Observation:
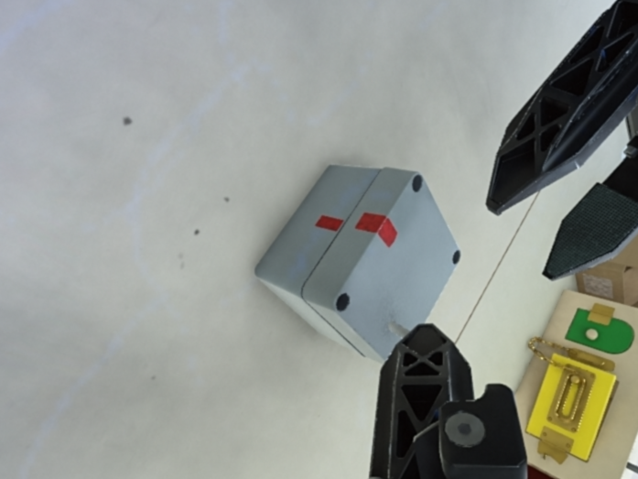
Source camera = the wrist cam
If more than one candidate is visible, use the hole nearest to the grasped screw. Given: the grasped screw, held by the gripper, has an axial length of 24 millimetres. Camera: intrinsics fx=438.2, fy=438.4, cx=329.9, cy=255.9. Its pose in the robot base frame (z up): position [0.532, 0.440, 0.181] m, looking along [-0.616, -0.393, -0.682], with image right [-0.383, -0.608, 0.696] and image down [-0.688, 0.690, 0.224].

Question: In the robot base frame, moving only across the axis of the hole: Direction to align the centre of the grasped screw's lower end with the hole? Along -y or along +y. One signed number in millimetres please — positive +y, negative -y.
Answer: 3.3
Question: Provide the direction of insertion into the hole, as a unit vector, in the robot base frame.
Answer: [0.00, 0.00, -1.00]
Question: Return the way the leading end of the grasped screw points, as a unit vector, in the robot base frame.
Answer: [-0.06, -0.19, -0.98]
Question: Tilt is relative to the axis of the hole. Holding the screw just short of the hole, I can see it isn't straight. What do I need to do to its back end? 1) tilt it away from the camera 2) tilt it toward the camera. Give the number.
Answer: 1
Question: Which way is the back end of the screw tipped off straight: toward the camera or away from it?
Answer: The back end is tipped toward the camera.
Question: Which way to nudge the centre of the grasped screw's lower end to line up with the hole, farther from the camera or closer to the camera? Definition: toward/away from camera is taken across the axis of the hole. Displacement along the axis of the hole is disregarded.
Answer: Closer
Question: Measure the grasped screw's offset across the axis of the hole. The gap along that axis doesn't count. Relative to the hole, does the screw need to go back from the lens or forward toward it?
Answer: Forward toward the lens, 9.6 mm.
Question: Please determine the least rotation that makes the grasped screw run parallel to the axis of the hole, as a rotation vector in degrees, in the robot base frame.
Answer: [11, -4, 0]
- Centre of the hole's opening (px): [343, 302]
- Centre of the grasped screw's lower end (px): [391, 325]
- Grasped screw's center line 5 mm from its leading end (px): [399, 330]
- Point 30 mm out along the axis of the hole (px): [399, 325]
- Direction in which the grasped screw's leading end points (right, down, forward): [-0.54, -0.31, 0.78]
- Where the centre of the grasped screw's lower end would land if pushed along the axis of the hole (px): [354, 309]
